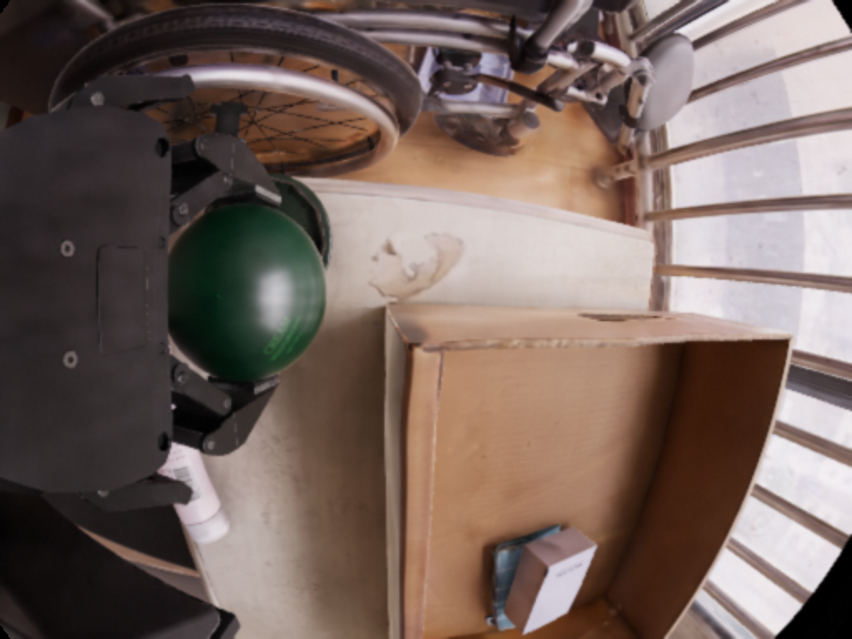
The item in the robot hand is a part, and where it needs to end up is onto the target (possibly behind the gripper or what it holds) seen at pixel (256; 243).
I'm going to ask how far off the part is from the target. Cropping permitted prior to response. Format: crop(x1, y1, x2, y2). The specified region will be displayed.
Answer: crop(0, 80, 370, 450)
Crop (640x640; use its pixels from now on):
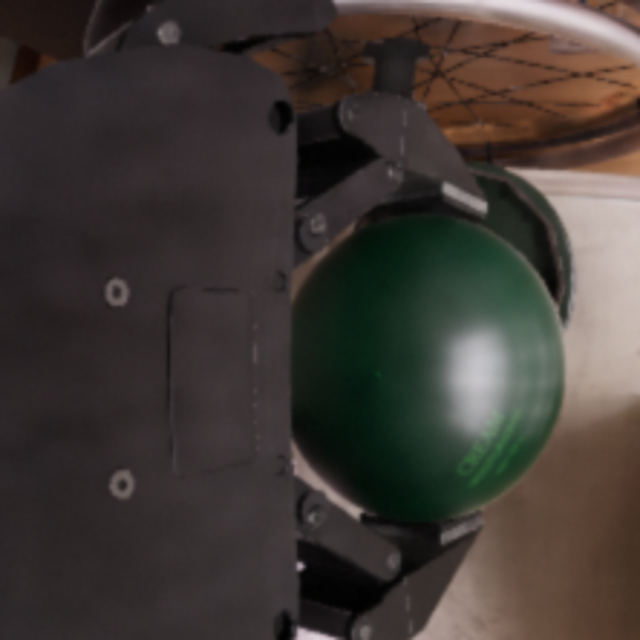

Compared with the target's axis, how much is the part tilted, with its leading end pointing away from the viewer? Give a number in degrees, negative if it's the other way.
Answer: 2
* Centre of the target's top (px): (445, 283)
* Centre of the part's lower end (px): (418, 368)
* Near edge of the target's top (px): (563, 281)
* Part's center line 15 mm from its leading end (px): (399, 370)
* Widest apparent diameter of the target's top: 242 px
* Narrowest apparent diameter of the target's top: 218 px
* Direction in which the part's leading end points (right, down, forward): [-0.22, -0.10, 0.97]
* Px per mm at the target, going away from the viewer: 3.2

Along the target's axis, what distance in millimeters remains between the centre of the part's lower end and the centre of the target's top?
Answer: Hard to tell at this size: about 19 to 39 mm. A closer look would help.
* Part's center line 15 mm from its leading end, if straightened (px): (397, 373)
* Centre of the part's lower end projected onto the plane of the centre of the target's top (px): (447, 361)
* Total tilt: 3°
